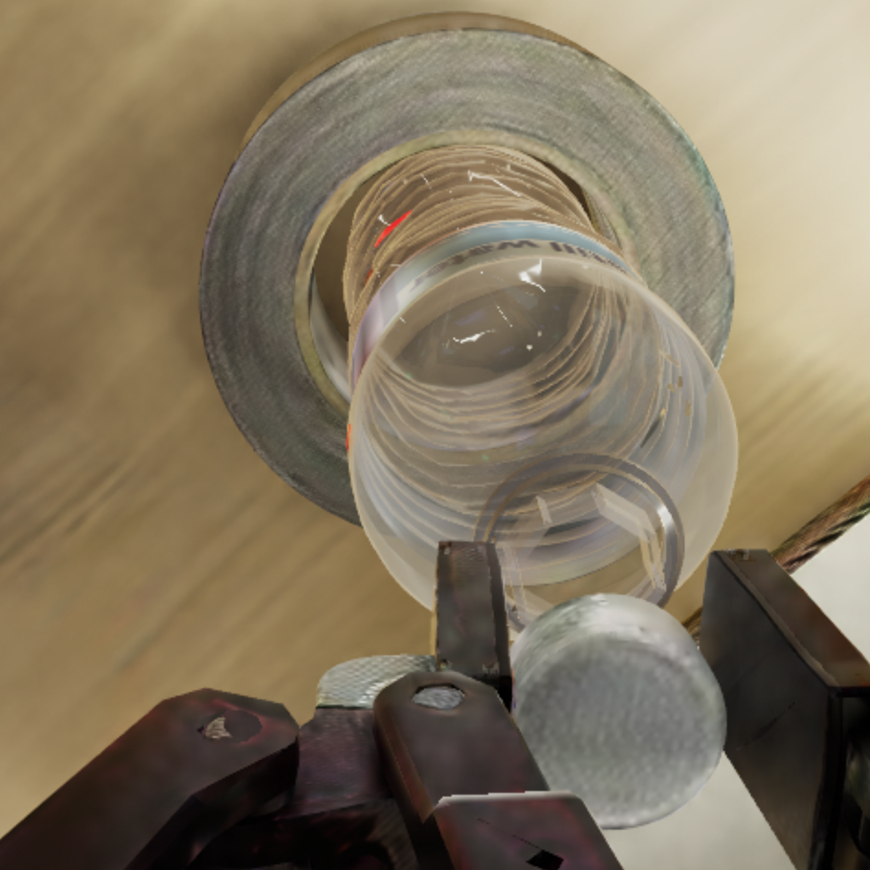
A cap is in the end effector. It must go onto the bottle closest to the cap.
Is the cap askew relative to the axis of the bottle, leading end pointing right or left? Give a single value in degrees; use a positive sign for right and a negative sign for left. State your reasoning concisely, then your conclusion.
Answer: Leading end at [601, 691]
10 mm back along its center line: [618, 736]
If it were straight, that would be at [616, 738]
The difference has a component of 2.4 px right
At about 8.76 px/mm, that's 2.4 / 8.76 = 0.3 mm
Its tail end leans asin(0.3 / 10) = 2° that way, so its leading end points left
Answer: -2

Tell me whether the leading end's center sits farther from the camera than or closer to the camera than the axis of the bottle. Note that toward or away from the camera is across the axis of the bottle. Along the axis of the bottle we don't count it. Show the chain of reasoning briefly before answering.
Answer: Leading end at [601, 691], bottle at [586, 579]
Gap along the axis ≈ 17.5 mm
Pushed straight on, it lands at [579, 621]
Its miss has a component of 37.9 px farther from the camera
Scale that way ≈ 6.69 px/mm
Offset = 37.9 / 6.69 = 5.7 mm
Answer: Farther

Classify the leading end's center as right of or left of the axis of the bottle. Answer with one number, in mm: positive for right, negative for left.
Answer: -2.6

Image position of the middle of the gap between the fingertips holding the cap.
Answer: [597, 616]

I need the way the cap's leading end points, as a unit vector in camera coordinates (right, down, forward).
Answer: [-0.06, -0.29, 0.96]

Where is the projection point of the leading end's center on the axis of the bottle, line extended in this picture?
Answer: [609, 646]
